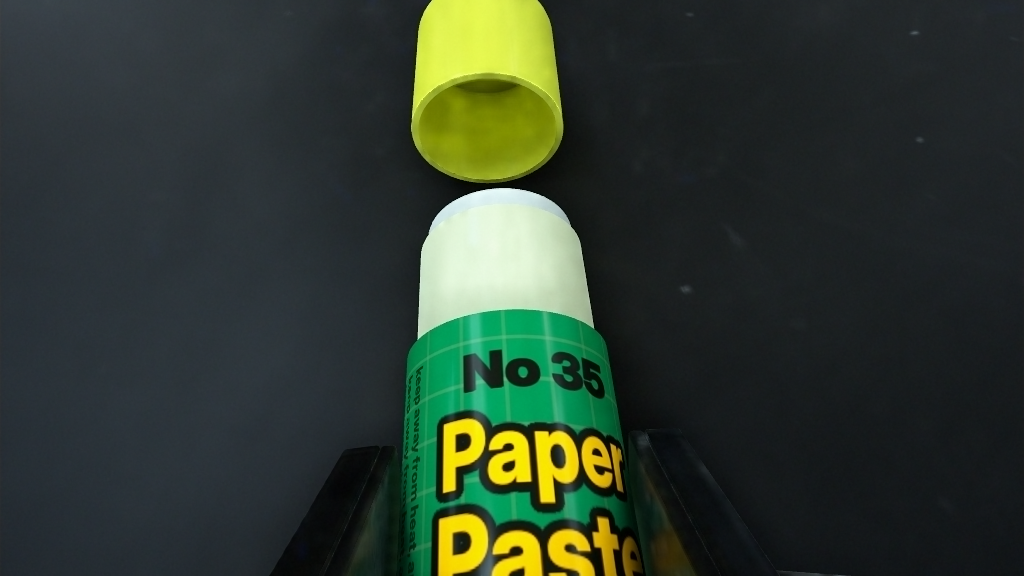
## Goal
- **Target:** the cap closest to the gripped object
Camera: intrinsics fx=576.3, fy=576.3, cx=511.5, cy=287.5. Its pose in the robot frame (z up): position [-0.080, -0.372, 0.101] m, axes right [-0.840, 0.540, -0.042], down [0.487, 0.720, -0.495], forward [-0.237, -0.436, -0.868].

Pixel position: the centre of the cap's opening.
(487, 134)

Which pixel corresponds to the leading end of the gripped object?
(500, 236)

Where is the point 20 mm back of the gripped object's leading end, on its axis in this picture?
(506, 335)

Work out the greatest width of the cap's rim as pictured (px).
137 px

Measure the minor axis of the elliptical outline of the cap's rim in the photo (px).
99 px

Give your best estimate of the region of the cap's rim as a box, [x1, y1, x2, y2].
[418, 79, 555, 178]

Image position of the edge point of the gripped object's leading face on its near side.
(499, 185)

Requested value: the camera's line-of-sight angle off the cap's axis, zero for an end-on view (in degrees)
45 deg

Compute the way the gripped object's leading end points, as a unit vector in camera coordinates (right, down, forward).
[-0.06, -0.82, 0.57]

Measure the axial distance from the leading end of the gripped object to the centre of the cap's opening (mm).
26.7 mm

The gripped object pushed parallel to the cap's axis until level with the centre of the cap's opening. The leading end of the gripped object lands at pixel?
(496, 124)

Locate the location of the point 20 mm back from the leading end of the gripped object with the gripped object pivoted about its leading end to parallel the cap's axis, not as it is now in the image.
(503, 341)

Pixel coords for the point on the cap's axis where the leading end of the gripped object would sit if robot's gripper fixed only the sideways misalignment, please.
(490, 245)

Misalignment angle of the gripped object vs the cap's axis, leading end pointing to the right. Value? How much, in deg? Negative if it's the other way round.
-1

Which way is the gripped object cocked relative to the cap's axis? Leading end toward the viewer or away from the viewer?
away

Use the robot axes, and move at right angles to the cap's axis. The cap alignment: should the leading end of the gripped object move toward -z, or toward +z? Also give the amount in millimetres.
-z, 2.5 mm

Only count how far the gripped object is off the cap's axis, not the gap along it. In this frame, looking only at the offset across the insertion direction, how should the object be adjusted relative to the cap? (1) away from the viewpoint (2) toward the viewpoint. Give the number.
1

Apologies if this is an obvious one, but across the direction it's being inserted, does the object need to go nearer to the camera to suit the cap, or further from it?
further

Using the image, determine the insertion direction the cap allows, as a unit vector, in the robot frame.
[-0.51, -0.86, 0.00]

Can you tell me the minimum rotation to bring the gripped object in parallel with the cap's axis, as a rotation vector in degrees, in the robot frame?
[-4, 3, -1]

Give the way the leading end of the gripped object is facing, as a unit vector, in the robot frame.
[-0.49, -0.87, -0.09]
